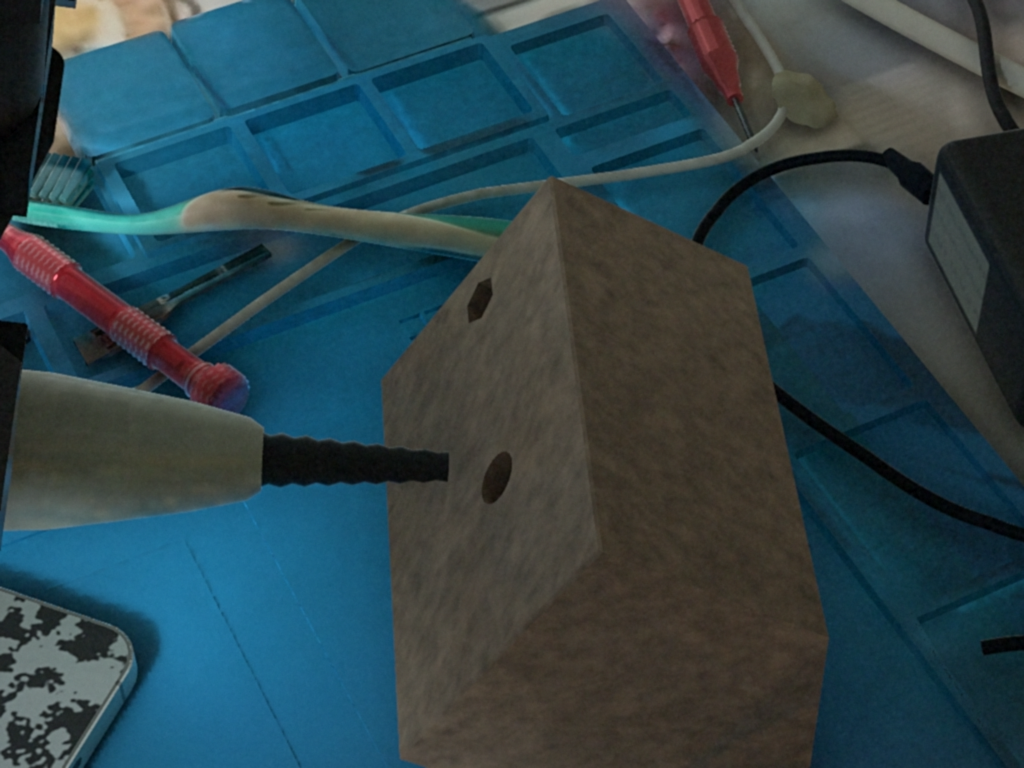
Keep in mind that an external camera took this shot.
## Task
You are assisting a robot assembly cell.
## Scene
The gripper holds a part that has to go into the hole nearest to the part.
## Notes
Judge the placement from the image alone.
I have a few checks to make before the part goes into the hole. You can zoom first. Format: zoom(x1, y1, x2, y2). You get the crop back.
zoom(230, 280, 550, 600)
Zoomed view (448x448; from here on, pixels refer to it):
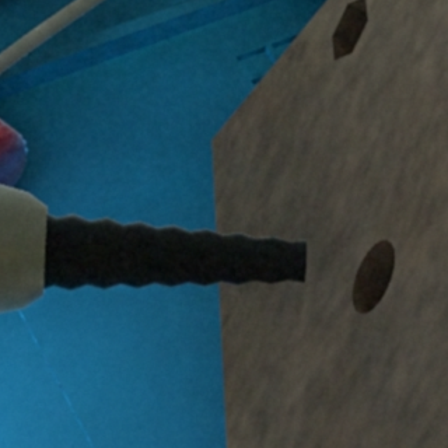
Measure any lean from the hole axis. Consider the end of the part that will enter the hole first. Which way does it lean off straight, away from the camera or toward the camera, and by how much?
Toward the camera, 21°
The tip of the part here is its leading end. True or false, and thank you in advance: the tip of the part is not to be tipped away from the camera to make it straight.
False
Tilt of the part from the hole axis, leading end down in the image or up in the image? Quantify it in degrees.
Up, 19°
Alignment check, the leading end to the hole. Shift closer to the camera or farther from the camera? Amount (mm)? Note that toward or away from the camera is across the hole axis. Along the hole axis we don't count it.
Closer, 9 mm
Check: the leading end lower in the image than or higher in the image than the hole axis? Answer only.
Lower
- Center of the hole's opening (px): (373,277)
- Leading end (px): (305,261)
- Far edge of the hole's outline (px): (357,270)
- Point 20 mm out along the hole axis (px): (256,231)
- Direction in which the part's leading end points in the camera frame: [1.00, 0.04, 0.09]
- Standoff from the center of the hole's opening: 7 mm
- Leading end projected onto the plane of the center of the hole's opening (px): (346,277)
